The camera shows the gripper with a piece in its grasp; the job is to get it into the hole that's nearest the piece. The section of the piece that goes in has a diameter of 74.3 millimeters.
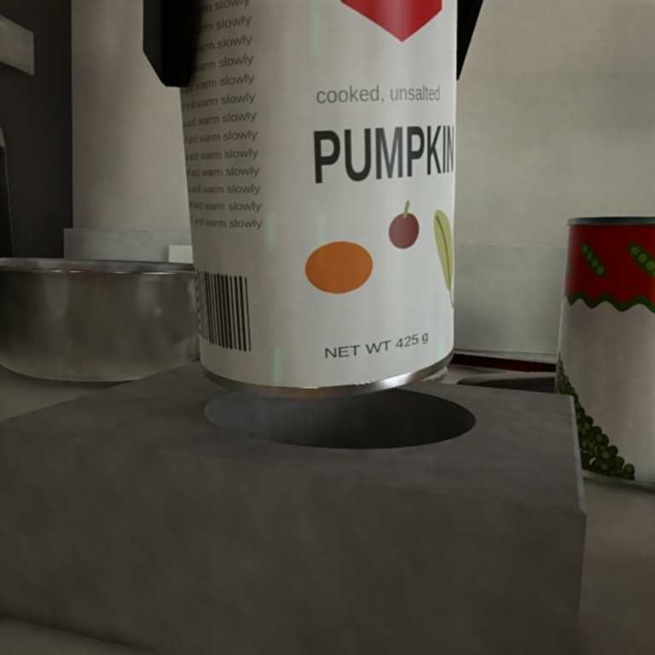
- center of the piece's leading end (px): [327, 357]
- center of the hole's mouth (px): [340, 409]
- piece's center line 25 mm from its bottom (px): [324, 272]
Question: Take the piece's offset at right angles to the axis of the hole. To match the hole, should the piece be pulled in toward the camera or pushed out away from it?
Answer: Pulled in
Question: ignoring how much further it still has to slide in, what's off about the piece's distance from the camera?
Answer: it's too far
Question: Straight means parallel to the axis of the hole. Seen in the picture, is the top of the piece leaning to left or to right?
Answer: left
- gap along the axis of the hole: 15.0 mm
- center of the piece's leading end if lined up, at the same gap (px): [342, 359]
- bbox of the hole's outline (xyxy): [204, 382, 474, 449]
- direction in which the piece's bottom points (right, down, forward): [0.04, 0.97, 0.24]
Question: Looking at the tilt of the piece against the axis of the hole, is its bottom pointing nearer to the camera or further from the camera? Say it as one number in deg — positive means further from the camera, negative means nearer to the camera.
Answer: 7
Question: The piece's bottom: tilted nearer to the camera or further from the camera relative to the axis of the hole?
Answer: further
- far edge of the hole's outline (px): [339, 383]
